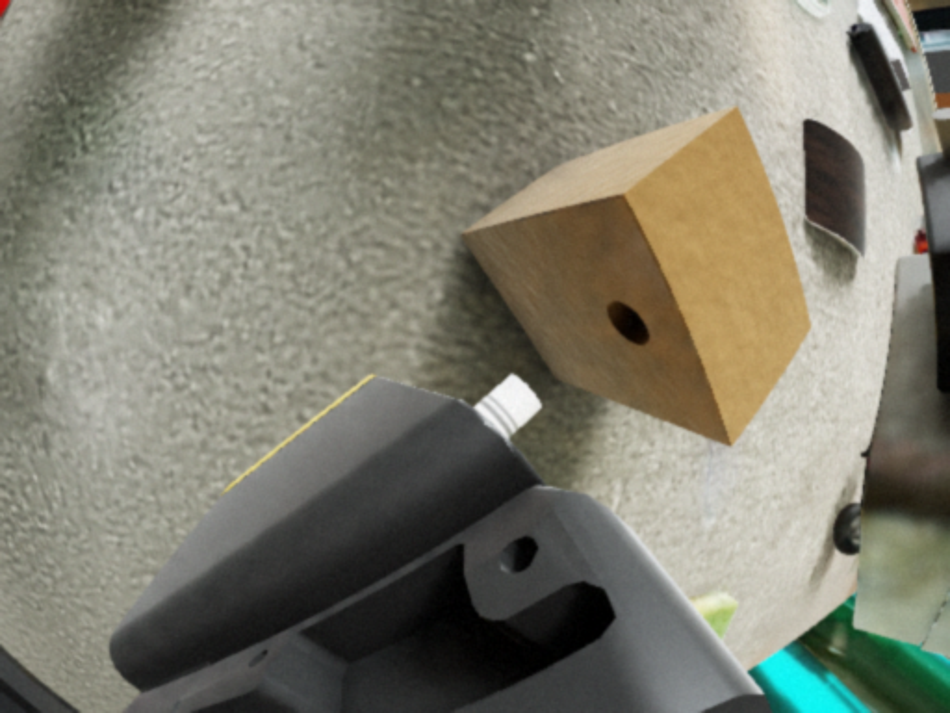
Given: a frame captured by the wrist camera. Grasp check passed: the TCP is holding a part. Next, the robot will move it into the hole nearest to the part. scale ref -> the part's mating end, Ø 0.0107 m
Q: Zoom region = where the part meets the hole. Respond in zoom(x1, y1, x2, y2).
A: zoom(450, 230, 710, 490)
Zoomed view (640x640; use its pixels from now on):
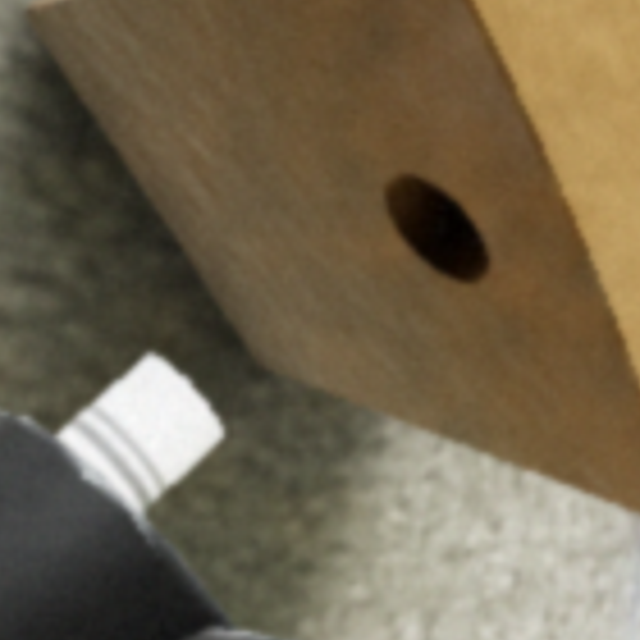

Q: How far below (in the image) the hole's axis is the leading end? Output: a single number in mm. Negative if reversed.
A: -4.9

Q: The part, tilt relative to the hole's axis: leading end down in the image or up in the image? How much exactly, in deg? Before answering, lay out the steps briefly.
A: Leading end at (184, 397)
10 mm back along its center line: (107, 466)
If it were straight, that would be at (107, 466)
The difference has a component of 0.7 px up in the image
At about 10.5 px/mm, that's 0.7 / 10.5 = 0.1 mm
Its back end leans asin(0.1 / 10) = 1° that way, so its leading end points down in the image
Final answer: down, 1°

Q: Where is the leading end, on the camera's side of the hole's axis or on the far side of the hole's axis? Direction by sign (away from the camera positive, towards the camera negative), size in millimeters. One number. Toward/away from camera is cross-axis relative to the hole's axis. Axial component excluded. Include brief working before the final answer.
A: Leading end at (184, 397), hole at (435, 229)
Gap along the axis ≈ 29.5 mm
Pushed straight in, it lands at (385, 211)
Its miss has a component of 23.9 px away from the camera
Scale that way ≈ 4.51 px/mm
Offset = 23.9 / 4.51 = 5.3 mm
Final answer: 5.3

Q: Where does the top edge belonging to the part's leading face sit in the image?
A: (147, 356)

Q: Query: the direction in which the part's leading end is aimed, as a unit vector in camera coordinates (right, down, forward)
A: [0.75, -0.63, 0.19]

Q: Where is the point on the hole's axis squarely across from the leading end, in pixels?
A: (229, 427)
